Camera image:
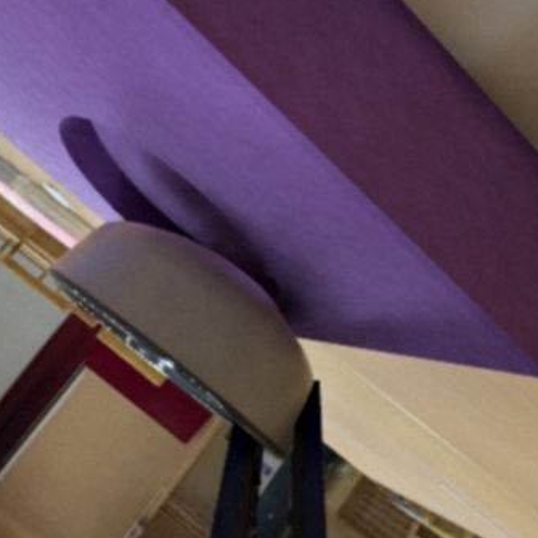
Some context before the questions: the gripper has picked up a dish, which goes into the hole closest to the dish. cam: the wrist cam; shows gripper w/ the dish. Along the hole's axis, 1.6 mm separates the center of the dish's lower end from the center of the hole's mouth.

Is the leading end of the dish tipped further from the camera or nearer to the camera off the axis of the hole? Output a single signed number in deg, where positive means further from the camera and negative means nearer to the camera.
+1

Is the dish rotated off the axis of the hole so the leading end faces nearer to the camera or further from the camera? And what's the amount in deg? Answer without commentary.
further, 1°

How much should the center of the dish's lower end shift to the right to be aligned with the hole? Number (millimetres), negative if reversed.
-25.7

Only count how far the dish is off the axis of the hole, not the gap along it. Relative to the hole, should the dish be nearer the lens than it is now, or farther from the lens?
Nearer

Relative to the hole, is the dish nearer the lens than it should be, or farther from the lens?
Farther
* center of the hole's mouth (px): (167, 223)
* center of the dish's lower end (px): (225, 282)
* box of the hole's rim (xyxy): [59, 116, 280, 308]
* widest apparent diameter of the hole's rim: 283 px
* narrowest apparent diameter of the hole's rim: 71 px
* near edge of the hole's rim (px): (184, 177)
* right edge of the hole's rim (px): (274, 310)
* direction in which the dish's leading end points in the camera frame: [0.61, -0.77, 0.19]
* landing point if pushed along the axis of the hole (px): (228, 278)
